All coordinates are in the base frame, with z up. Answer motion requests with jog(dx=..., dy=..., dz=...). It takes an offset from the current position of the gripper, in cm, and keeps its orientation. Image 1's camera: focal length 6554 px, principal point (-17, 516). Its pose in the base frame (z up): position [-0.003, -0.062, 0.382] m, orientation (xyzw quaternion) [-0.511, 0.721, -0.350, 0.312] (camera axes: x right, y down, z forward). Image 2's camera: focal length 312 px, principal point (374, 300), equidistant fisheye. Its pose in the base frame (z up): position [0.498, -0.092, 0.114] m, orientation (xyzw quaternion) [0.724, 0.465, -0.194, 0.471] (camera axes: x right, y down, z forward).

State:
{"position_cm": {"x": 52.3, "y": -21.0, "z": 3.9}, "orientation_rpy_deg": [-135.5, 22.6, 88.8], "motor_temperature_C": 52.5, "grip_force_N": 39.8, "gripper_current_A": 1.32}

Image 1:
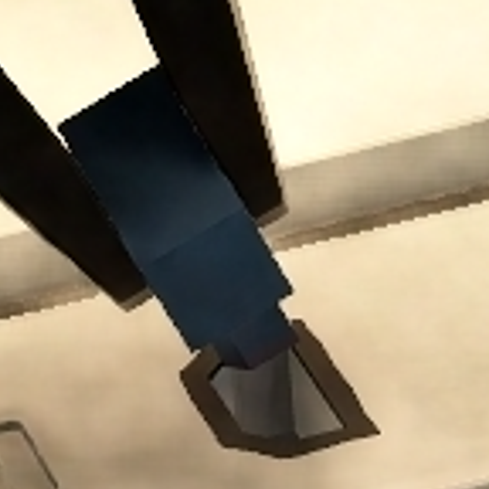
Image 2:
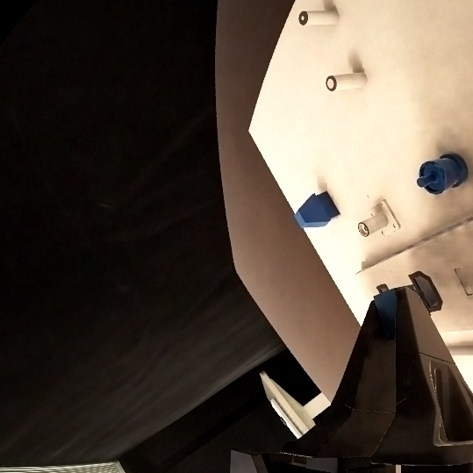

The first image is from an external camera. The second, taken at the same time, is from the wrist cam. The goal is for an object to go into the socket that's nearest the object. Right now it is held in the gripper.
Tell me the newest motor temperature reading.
52.5 C

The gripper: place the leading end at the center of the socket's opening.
jog(dx=-0.3, dy=-0.2, dz=-1.0)

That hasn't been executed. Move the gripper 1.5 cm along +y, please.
jog(dx=0.0, dy=1.5, dz=0.0)
